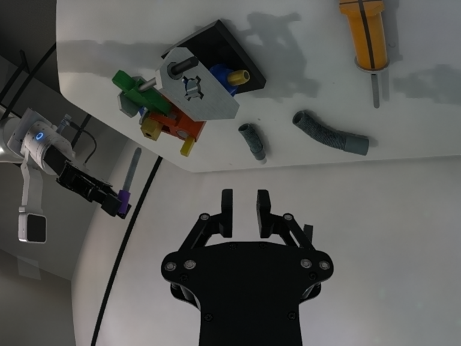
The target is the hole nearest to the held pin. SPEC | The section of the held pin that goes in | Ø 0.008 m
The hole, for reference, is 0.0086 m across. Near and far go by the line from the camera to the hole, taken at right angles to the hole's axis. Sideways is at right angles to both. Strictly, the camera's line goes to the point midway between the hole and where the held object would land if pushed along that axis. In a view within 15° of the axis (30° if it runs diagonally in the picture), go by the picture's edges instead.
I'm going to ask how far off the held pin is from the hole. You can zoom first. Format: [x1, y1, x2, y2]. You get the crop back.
[90, 90, 190, 190]
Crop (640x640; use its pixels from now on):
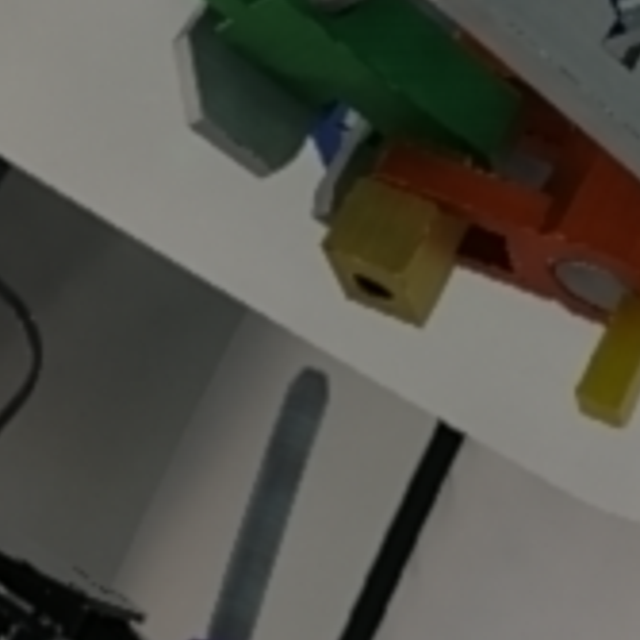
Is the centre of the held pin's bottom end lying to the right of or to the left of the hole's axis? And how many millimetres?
Left, 2.2 mm
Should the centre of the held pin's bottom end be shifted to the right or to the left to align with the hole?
Right
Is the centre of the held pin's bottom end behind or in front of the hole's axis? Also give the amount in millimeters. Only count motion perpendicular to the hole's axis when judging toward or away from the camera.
Unclear from this view: somewhere between 11.0 mm in front and 0.0 mm. A closer look or another angle would help.
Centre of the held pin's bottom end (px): (316, 371)
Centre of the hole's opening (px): (372, 288)
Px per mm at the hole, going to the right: 5.1
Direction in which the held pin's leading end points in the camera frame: [0.22, -0.94, 0.27]
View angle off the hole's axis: 72 degrees
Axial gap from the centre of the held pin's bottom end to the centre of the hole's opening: 21.6 mm
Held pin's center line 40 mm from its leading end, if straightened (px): (219, 573)
